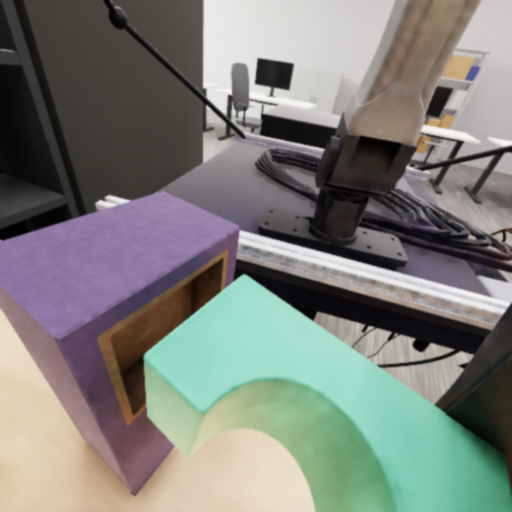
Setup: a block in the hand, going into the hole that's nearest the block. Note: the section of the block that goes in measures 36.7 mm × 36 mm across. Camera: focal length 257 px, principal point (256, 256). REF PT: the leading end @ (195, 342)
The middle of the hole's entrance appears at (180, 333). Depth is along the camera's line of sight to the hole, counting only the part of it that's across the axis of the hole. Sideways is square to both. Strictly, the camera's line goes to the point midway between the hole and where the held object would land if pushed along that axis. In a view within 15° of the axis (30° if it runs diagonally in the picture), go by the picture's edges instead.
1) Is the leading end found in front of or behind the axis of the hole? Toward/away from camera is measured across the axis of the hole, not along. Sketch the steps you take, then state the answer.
Leading end at (195, 342), hole at (180, 333)
Gap along the axis ≈ 8.5 mm
Pushed straight in, it lands at (175, 327)
Its miss has a component of 7.2 px toward the viewer
Scale that way ≈ 1.41 px/mm
Offset = 7.2 / 1.41 = 5.1 mm
=> in front
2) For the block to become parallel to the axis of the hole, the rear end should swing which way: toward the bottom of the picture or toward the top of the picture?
up
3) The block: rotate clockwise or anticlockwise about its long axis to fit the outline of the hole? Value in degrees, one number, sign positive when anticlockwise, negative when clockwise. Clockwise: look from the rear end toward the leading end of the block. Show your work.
Across its leading end, its midline runs from (143, 390) to (233, 307)
Matched to the hole, that would run from (143, 390) to (233, 308)
So it's rolled about 1° anticlockwise
=> -1
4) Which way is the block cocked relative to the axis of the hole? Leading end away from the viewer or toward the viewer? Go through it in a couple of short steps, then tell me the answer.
If it were straight, the block would be seen about 67° from end-on
It's seen about 73° from end-on
Its rear end leans 73 - 67 = 6° away from the viewer, so its leading end points toward the viewer
=> toward
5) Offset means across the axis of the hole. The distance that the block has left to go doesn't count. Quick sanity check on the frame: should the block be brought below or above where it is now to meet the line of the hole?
Below
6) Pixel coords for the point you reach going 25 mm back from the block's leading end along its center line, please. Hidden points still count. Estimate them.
(262, 399)
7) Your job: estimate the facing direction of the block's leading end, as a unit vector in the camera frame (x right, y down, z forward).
[-0.80, -0.52, 0.30]
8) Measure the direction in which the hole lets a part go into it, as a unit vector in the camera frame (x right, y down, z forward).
[-0.83, -0.41, 0.36]
